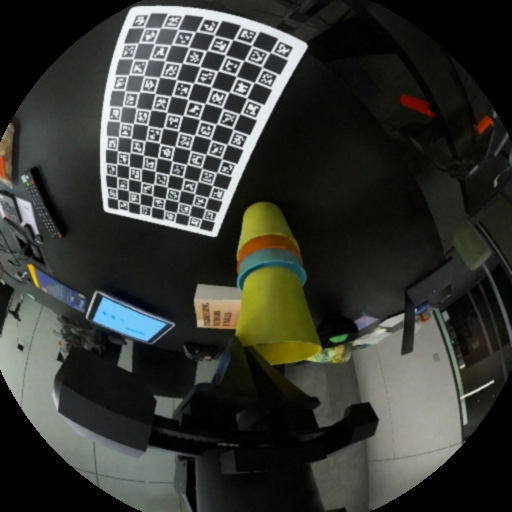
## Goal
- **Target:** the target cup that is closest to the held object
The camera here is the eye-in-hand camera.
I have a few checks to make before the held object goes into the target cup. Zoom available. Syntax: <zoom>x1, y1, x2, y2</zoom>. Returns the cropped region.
<zoom>170, 210, 360, 400</zoom>
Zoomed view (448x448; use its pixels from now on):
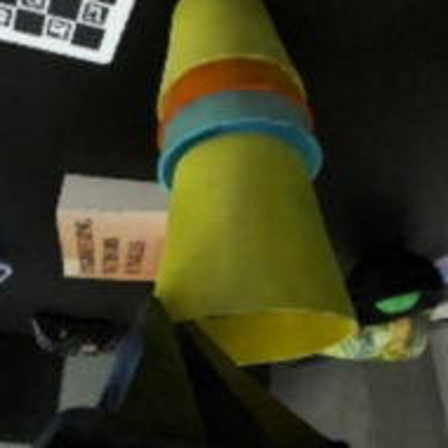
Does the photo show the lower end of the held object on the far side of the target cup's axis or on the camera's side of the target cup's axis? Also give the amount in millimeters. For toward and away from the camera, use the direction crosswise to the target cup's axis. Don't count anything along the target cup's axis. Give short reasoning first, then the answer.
Leading end at (240, 170), target cup at (240, 172)
Gap along the axis ≈ 3.2 mm
Pushed straight in, it lands at (239, 164)
Its miss has a component of 8.2 px towards the camera
Scale that way ≈ 1.15 px/mm
Offset = 8.2 / 1.15 = 7.1 mm
Answer: Camera's side, 7.1 mm
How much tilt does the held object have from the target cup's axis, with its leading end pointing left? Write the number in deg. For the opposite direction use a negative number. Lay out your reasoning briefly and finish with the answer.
Leading end at (240, 170)
50 mm back along its center line: (247, 271)
If it were straight, that would be at (253, 273)
The difference has a component of 5.3 px left
At about 2.51 px/mm, that's 5.3 / 2.51 = 2.1 mm
Its tail end leans asin(2.1 / 50) = 2° that way, so its leading end points right
Answer: -2
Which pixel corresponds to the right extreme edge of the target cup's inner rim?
(317, 161)
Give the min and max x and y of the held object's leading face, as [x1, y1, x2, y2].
[179, 129, 300, 202]
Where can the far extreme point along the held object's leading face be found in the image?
(244, 202)
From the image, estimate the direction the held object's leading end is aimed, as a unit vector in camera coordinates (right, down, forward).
[-0.01, -0.72, 0.69]
